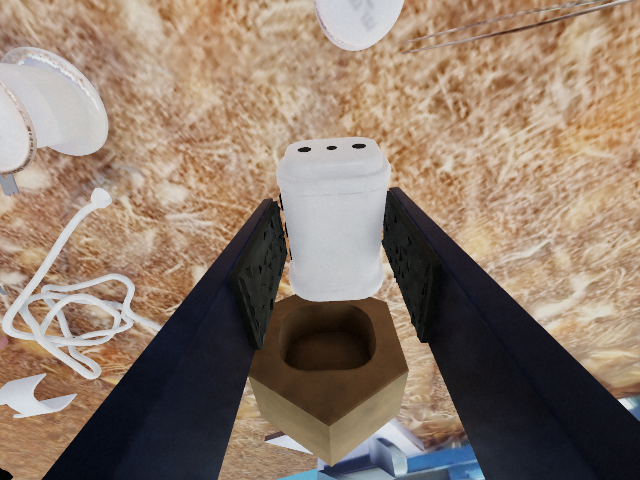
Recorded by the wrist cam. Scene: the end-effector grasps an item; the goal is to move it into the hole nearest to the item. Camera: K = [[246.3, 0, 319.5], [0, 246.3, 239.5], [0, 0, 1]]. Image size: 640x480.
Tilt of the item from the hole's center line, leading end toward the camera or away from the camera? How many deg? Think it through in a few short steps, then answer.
If it were straight, the item would be seen about 52° from end-on
It's seen about 43° from end-on
Its rear end leans 52 - 43 = 9° toward the camera, so its leading end points away from the camera
Answer: Away, 9 deg

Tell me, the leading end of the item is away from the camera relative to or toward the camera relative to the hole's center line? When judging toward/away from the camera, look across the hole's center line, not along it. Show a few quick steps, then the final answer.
Leading end at [335, 272], hole at [326, 332]
Gap along the axis ≈ 26.8 mm
Pushed straight in, it lands at [336, 311]
Its miss has a component of 21.0 px away from the camera
Scale that way ≈ 1.54 px/mm
Offset = 21.0 / 1.54 = 13.6 mm
Answer: Away

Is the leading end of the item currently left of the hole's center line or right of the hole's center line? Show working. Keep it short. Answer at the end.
Leading end at [335, 272], hole at [326, 332]
Gap along the axis ≈ 26.8 mm
Pushed straight in, it lands at [336, 311]
Its miss has a component of 10.3 px right
Scale that way ≈ 1.94 px/mm
Offset = 10.3 / 1.94 = 5.3 mm
Answer: Right

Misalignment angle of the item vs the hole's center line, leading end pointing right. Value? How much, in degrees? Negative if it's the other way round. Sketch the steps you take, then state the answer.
Leading end at [335, 272]
50 mm back along its center line: [332, 175]
If it were straight, that would be at [333, 167]
The difference has a component of 1.9 px left
At about 2.73 px/mm, that's 1.9 / 2.73 = 0.7 mm
Its rear end leans asin(0.7 / 50) = 1° that way, so its leading end points right
Answer: +1
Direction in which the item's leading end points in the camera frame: [0.06, 0.77, 0.64]
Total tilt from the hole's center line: 9 deg
